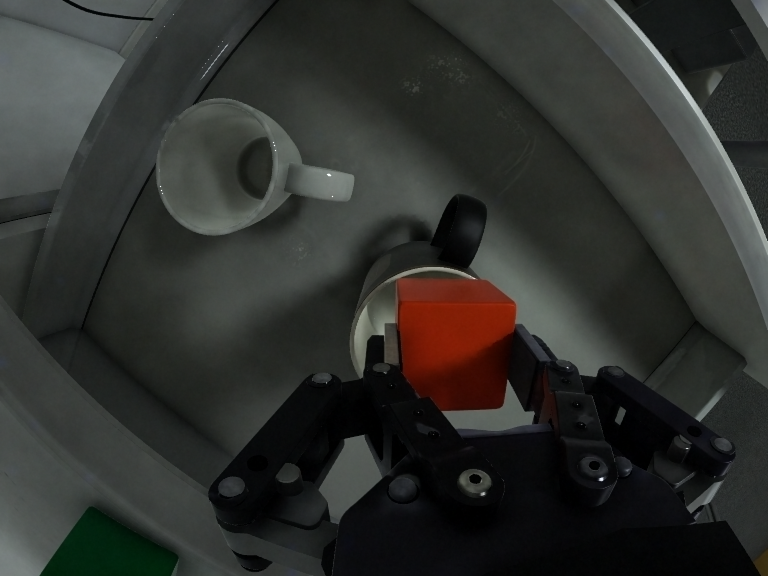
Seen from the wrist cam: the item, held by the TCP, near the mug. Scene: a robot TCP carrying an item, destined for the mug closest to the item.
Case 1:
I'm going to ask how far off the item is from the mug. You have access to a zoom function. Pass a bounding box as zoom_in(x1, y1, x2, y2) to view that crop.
zoom_in(300, 200, 610, 510)
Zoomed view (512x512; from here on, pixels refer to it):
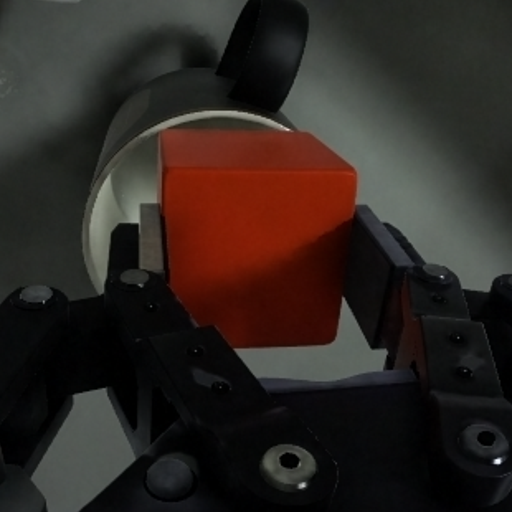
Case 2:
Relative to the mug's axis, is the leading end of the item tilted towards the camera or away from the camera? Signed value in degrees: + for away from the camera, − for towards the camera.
4
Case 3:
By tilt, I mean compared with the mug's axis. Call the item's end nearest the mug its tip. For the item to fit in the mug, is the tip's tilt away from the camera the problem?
Yes
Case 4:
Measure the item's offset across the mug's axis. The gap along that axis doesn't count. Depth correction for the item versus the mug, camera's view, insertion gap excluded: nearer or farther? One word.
farther
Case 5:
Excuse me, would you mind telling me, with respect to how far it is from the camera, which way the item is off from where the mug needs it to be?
Too near the camera
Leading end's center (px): (231, 204)
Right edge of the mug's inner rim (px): (336, 204)
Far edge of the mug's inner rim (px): (244, 341)
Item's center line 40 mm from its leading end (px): (252, 251)
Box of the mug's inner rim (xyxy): [89, 119, 337, 345]
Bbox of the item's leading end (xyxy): [154, 127, 309, 274]
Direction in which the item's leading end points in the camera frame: [0.00, -0.22, 0.98]
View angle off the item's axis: 20°
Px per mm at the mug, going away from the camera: 2.7
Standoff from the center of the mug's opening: 3.2 mm
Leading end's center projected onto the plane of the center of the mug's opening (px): (230, 201)
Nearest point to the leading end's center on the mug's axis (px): (216, 245)
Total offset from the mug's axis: 15.1 mm
